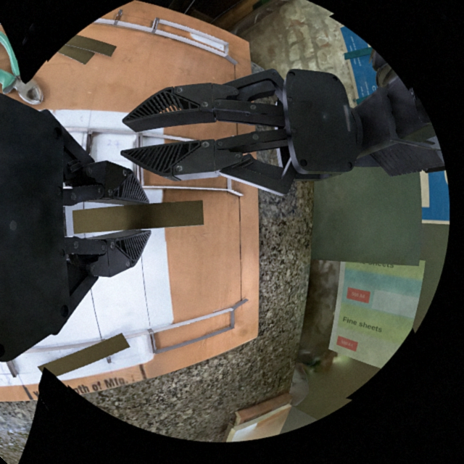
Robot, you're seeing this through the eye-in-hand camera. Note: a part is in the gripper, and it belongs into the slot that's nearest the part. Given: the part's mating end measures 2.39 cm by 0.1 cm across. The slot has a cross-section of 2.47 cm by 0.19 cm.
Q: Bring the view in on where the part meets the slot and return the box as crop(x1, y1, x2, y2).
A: crop(40, 170, 150, 280)
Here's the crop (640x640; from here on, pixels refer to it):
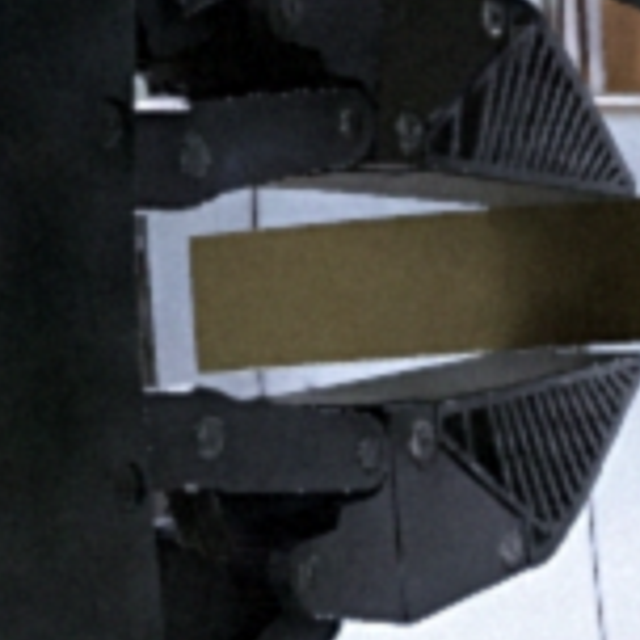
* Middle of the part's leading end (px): [192, 306]
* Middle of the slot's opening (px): [144, 322]
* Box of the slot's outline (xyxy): [137, 249, 153, 397]
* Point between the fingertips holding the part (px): [565, 276]
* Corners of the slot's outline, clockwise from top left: [137, 249], [142, 249], [153, 395], [148, 397]
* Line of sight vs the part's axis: 61 deg
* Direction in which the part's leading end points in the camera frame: [-0.98, 0.07, -0.21]
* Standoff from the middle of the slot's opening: 7 mm
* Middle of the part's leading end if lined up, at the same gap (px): [178, 319]
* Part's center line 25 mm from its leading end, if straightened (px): [317, 294]
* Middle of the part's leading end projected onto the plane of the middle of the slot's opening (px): [159, 309]

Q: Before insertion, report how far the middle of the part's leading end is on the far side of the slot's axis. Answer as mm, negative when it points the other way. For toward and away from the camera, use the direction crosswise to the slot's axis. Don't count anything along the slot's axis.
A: 6

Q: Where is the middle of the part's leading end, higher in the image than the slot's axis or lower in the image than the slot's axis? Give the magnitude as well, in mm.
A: 2 mm higher
